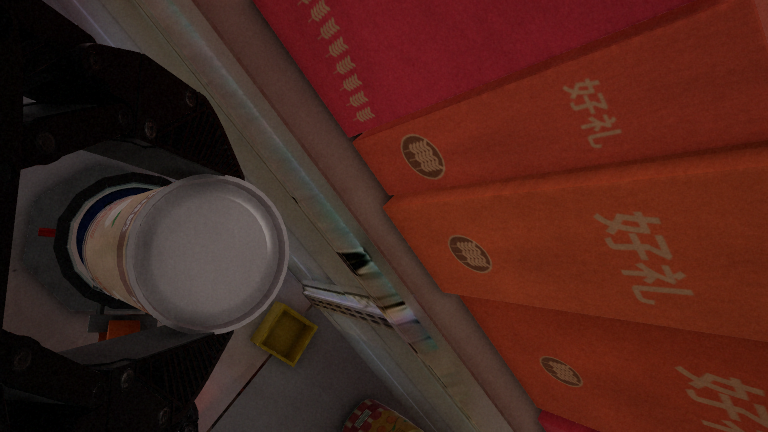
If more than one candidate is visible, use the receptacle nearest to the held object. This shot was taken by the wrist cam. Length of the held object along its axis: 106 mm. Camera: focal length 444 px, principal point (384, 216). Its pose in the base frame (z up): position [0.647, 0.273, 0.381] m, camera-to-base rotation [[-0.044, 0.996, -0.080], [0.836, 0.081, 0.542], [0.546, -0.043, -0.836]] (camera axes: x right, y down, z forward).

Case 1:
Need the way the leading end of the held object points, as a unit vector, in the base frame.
[0.01, -0.14, -0.99]

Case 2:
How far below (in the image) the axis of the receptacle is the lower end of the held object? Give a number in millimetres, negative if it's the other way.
4.4

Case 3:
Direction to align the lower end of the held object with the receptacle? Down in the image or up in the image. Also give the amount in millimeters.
4.4 mm up

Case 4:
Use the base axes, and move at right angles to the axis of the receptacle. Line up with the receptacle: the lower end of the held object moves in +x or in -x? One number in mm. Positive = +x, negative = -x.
-4.2

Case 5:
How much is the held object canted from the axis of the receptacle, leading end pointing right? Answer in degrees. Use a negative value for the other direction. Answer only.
-8

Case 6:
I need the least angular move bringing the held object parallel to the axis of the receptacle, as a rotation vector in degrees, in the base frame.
[8, 0, 0]

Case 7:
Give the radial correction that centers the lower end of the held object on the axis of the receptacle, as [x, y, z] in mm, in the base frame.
[-4.2, -4.2, 0.0]
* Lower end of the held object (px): (147, 248)
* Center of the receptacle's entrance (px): (138, 240)
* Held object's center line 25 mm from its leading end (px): (159, 249)
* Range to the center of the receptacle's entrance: 29.0 cm
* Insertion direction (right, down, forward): [-0.55, 0.04, 0.84]
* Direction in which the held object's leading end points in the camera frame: [-0.66, 0.04, 0.75]

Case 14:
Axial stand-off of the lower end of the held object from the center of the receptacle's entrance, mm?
Hard to tell when looking along the axis: probably 0 to 21 mm. A side view would settle it.
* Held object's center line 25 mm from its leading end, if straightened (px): (152, 249)
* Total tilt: 8 degrees
